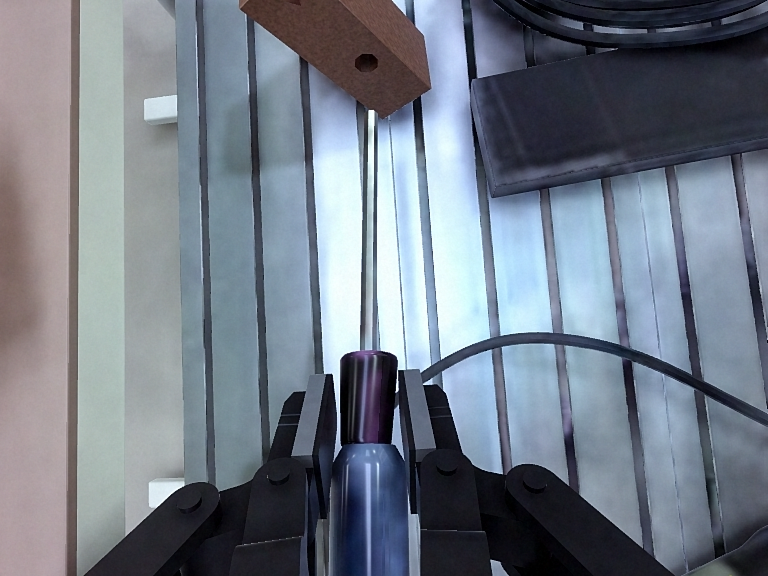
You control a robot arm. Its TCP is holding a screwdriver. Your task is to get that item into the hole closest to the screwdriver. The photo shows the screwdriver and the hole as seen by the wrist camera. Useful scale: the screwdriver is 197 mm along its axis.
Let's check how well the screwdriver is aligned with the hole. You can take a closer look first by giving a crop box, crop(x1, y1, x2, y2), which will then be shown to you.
crop(290, 40, 450, 200)
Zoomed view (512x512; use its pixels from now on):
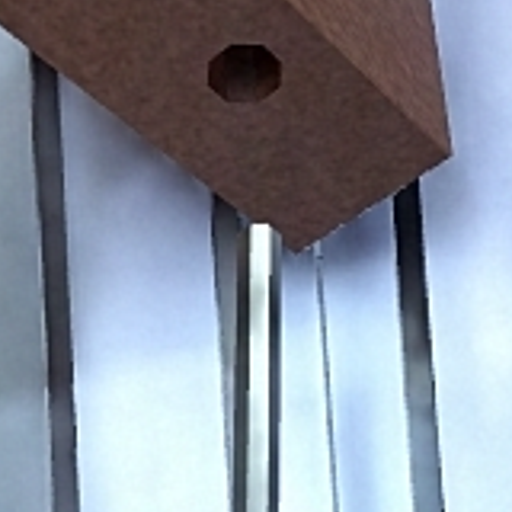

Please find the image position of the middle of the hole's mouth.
(244, 74)

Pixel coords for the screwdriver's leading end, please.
(259, 240)

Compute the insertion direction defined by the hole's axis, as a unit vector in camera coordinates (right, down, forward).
[-0.08, -0.94, 0.34]

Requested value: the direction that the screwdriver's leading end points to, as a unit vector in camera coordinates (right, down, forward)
[0.00, -0.93, 0.37]

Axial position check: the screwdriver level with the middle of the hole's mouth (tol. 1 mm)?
no

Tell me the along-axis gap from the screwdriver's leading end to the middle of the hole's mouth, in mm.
28.1 mm

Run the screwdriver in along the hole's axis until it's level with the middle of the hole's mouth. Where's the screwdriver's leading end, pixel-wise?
(244, 72)

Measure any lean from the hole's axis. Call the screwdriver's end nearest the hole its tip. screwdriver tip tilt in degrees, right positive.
4

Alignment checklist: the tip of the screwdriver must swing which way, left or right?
left

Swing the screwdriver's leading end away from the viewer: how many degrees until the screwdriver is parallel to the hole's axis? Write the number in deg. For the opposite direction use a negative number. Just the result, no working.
-2

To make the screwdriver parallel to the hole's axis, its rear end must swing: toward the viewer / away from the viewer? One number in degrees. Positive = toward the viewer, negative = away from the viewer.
-2
